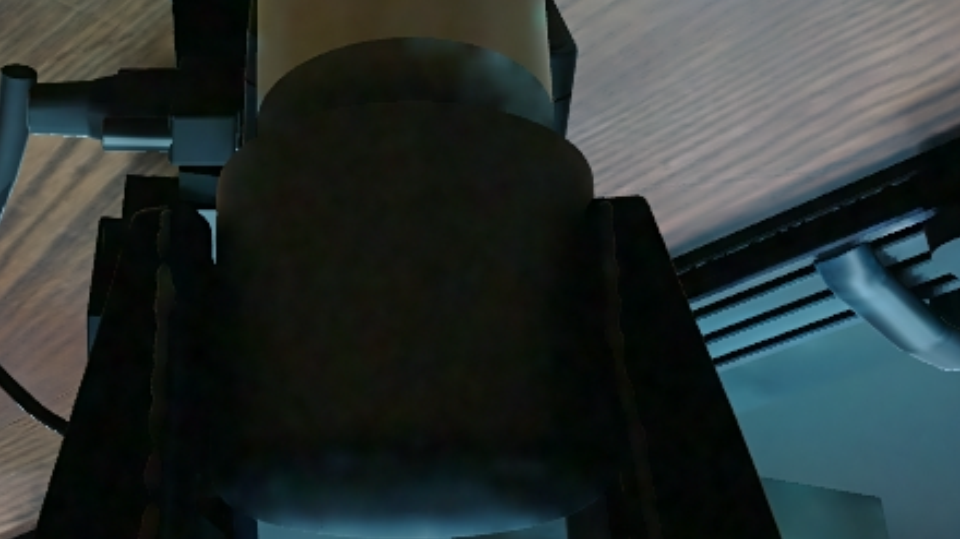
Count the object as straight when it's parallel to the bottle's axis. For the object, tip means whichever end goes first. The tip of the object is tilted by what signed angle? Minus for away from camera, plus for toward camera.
+4°
